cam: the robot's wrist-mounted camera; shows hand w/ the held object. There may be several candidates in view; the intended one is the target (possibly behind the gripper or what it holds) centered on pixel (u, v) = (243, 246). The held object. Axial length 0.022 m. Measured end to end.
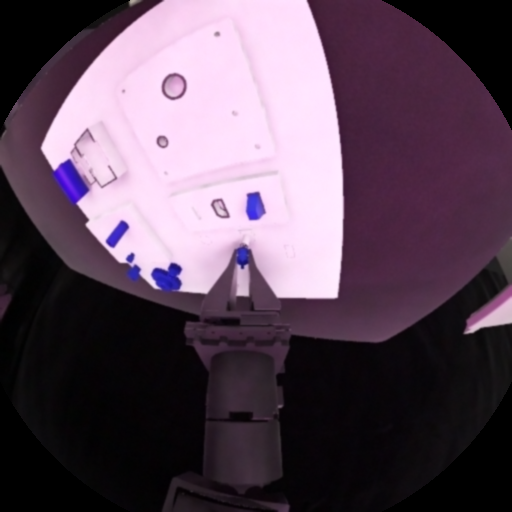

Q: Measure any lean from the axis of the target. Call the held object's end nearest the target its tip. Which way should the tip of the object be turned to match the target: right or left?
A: Right
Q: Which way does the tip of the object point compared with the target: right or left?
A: Left
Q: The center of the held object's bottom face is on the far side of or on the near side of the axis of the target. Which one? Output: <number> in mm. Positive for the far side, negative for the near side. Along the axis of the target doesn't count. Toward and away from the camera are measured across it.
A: 4
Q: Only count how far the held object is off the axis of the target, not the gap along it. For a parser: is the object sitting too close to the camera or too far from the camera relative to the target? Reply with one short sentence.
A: It is too far from the camera.
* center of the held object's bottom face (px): (242, 250)
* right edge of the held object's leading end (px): (249, 251)
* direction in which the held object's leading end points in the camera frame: [-0.01, -0.84, 0.54]
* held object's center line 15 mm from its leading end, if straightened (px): (239, 261)
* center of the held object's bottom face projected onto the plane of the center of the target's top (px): (243, 248)
